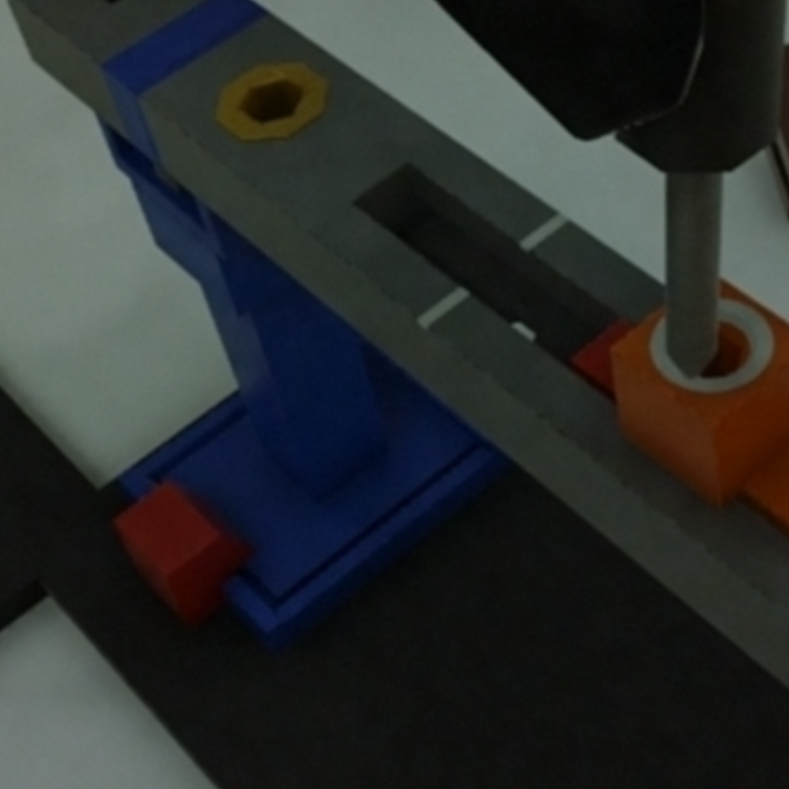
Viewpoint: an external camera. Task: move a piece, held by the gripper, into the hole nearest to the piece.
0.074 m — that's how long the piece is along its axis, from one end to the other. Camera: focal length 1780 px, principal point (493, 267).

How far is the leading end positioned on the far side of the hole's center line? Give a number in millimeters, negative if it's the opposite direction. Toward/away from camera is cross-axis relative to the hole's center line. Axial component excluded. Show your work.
Leading end at (690, 373), hole at (711, 343)
Gap along the axis ≈ 6.5 mm
Pushed straight in, it lands at (693, 407)
Its miss has a component of 62.3 px closer to the camera
Scale that way ≈ 6.42 px/mm
Offset = 62.3 / 6.42 = 9.7 mm
=> -9.7
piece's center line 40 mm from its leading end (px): (695, 123)
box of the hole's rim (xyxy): [670, 313, 752, 375]
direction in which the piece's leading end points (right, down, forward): [0.07, 0.67, 0.74]
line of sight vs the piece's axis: 39°
